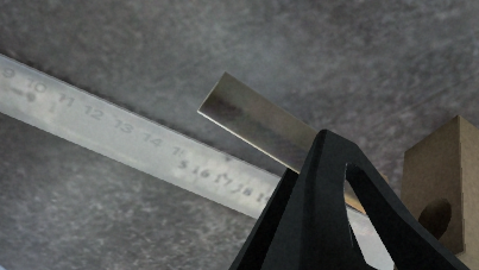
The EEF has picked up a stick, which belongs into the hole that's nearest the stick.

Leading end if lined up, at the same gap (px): [391, 194]
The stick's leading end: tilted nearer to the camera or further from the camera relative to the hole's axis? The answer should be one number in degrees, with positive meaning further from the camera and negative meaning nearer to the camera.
0
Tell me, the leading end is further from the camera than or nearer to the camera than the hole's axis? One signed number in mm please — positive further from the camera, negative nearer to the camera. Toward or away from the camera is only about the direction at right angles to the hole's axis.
+9.2
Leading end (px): [375, 194]
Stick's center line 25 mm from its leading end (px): [313, 156]
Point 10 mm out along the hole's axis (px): [409, 206]
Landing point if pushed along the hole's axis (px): [415, 220]
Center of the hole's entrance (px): [433, 221]
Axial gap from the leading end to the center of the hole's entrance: 17.8 mm
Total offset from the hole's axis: 9.7 mm
